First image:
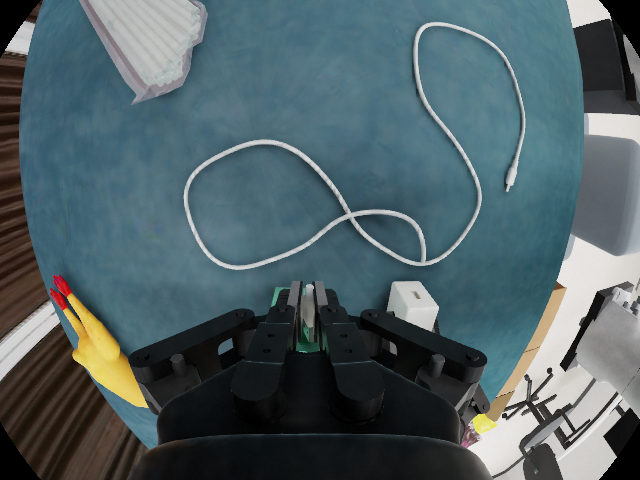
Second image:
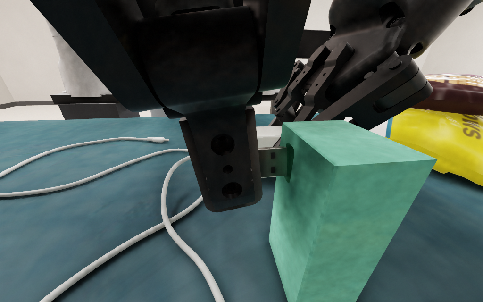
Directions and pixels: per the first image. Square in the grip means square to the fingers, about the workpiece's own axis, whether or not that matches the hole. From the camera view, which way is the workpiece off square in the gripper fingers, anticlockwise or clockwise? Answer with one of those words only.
anticlockwise
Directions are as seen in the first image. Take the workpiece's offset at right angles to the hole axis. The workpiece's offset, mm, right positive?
2.8 mm
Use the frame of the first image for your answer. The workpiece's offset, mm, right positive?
2.8 mm
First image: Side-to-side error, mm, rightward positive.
2.8 mm
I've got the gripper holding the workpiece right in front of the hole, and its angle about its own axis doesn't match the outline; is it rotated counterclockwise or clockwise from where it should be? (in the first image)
It's rotated 17° counterclockwise from where it should be.
